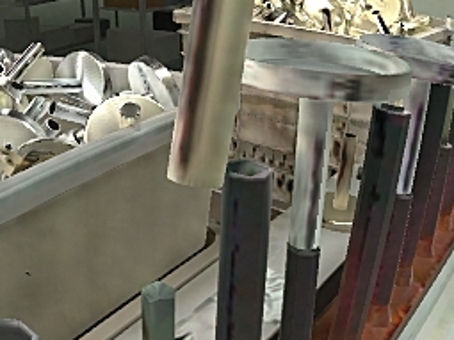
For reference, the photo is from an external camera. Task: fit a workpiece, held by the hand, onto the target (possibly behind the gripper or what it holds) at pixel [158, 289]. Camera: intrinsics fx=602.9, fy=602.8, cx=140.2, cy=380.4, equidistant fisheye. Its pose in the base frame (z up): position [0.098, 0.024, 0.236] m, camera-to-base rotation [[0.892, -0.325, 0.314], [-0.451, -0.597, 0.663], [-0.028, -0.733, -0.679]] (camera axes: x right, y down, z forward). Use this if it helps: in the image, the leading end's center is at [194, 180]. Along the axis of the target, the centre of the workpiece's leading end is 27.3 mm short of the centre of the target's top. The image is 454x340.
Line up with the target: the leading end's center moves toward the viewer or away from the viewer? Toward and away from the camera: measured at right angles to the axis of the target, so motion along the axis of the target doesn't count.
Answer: Toward

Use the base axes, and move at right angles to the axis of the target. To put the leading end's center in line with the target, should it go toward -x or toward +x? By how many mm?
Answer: 9 mm -x

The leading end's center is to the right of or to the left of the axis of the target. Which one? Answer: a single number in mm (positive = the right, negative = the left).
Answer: 8

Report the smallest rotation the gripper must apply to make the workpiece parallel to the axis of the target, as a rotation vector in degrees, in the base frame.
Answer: [5, -12, 0]

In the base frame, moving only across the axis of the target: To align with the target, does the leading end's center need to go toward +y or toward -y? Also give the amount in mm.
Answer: 1 mm +y

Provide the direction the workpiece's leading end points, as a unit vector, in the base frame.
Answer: [-0.21, -0.08, -0.97]

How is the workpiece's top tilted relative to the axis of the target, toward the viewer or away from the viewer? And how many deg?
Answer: 10° away

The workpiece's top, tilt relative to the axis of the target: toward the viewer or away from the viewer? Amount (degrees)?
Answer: 10° away

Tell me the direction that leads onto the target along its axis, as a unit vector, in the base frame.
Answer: [0.00, 0.00, -1.00]

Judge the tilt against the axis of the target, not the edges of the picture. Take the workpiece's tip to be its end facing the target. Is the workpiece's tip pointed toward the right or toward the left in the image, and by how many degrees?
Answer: Toward the left, 8°

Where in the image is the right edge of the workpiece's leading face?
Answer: [222, 184]

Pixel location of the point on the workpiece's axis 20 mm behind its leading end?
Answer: [209, 91]

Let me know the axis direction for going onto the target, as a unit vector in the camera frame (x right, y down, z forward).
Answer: [0.03, 0.73, 0.68]

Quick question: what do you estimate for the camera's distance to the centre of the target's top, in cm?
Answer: 14.5 cm

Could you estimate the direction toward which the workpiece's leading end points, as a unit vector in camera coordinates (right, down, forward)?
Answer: [-0.13, 0.83, 0.54]

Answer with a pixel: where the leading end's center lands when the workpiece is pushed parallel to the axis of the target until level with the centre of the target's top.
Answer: [192, 283]

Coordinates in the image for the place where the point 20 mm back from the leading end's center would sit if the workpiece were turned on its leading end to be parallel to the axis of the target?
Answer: [196, 93]

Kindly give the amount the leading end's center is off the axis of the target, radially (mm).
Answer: 9
